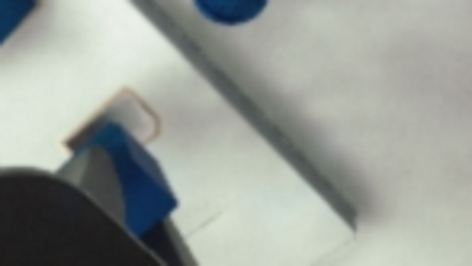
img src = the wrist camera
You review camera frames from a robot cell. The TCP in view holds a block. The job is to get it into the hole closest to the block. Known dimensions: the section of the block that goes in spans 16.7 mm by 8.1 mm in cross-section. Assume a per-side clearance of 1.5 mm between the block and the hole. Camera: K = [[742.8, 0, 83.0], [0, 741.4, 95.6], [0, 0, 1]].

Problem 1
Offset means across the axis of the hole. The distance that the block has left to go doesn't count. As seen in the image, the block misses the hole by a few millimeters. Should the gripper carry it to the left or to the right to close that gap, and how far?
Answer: To the right, 2 mm

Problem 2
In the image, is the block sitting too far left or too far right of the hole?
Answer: Left

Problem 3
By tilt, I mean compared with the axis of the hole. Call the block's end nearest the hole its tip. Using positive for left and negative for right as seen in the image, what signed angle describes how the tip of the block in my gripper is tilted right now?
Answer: 14°

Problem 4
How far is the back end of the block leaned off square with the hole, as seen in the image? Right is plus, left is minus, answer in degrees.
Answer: 14°

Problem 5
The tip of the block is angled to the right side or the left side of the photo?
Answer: It is angled to the left side.

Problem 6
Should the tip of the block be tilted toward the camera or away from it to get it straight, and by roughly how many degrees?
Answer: Toward the camera, 9°
